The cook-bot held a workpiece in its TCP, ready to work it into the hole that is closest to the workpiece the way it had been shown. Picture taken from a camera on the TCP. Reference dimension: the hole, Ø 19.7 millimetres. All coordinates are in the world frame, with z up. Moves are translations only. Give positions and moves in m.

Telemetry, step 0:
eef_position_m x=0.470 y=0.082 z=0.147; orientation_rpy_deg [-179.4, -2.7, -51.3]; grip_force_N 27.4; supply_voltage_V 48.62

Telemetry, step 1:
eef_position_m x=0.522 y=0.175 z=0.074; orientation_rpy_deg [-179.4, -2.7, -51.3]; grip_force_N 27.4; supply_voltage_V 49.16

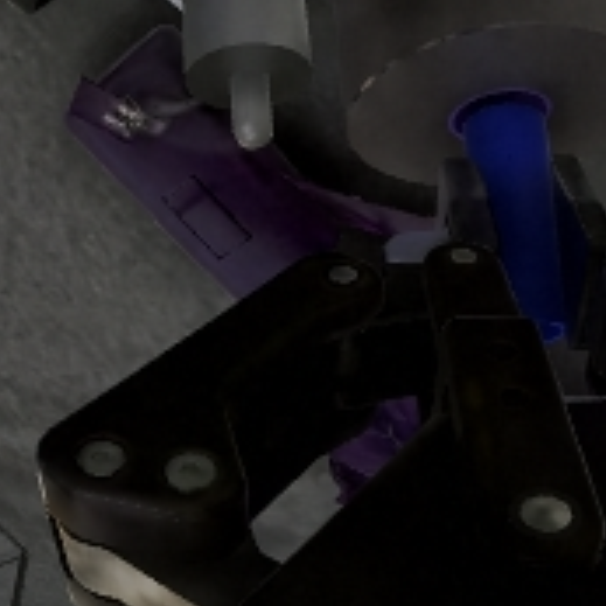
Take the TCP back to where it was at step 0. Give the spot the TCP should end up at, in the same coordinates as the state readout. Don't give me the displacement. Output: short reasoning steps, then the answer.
Now at x=0.522 y=0.175 z=0.074
Move by x=-0.052 y=-0.093 z=0.073
x: 0.522 - 0.052 = 0.470
y: 0.175 - 0.093 = 0.082
z: 0.074 + 0.073 = 0.147
So: x=0.470 y=0.082 z=0.147

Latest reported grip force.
27.4 N
